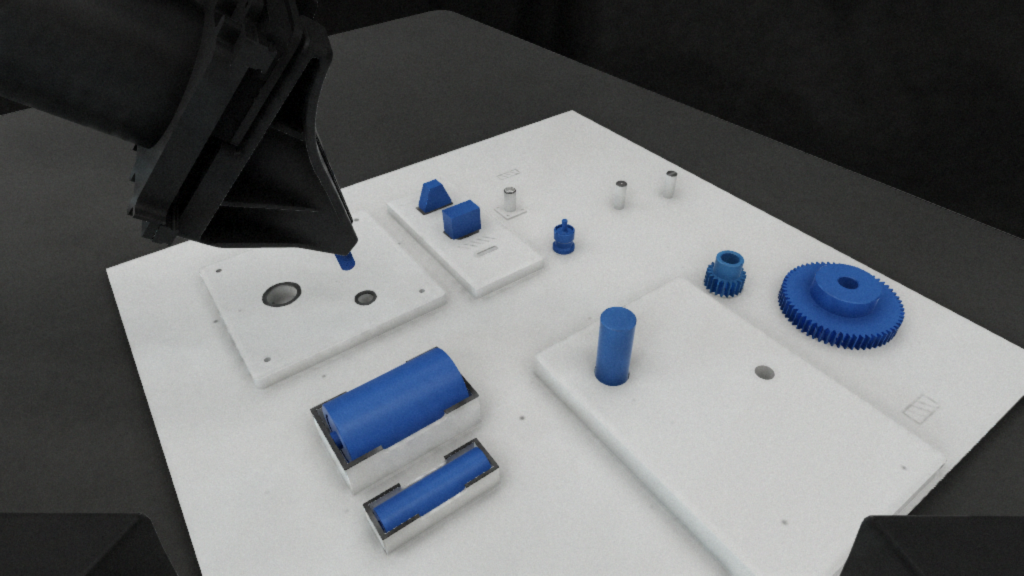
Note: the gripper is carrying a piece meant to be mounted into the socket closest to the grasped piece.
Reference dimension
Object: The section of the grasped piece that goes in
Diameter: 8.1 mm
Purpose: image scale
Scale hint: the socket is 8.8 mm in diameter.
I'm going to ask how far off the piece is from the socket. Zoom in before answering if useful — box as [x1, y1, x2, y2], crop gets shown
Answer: [310, 240, 410, 340]
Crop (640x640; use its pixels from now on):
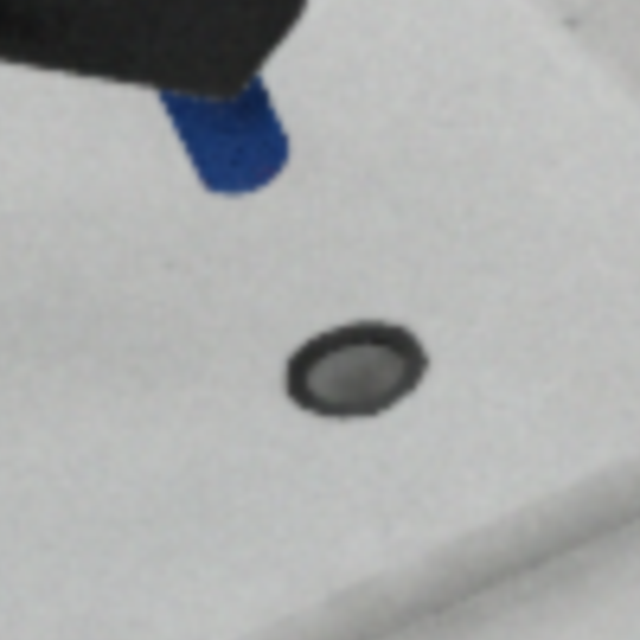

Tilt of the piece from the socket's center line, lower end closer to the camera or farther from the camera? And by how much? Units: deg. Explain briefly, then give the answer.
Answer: Lower end at (243, 159)
10 mm back along its center line: (209, 81)
If it were straight, that would be at (219, 64)
The difference has a component of 11.9 px closer to the camera
At about 7.05 px/mm, that's 11.9 / 7.05 = 1.7 mm
Its top leans asin(1.7 / 10) = 10° that way, so its lower end points farther from the camera
Final answer: 10° farther

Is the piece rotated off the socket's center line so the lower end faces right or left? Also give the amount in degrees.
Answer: 6° right

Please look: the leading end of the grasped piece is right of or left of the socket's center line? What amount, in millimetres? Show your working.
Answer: Lower end at (243, 159), socket at (355, 369)
Gap along the axis ≈ 26.2 mm
Pushed straight in, it lands at (301, 391)
Its miss has a component of 57.6 px left
Scale that way ≈ 11.58 px/mm
Offset = 57.6 / 11.58 = 5.0 mm
Final answer: 5.0 mm left

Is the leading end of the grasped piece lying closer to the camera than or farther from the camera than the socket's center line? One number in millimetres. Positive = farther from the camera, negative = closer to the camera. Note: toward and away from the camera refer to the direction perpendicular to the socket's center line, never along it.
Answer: -1.3

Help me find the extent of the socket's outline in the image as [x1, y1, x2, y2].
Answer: [305, 336, 405, 402]

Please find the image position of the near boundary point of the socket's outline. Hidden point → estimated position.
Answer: (363, 400)

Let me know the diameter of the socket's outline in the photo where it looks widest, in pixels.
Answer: 102

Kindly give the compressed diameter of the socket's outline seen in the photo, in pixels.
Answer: 63

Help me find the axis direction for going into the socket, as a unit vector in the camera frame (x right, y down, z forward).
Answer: [0.02, 0.76, 0.65]

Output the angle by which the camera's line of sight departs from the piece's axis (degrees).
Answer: 44
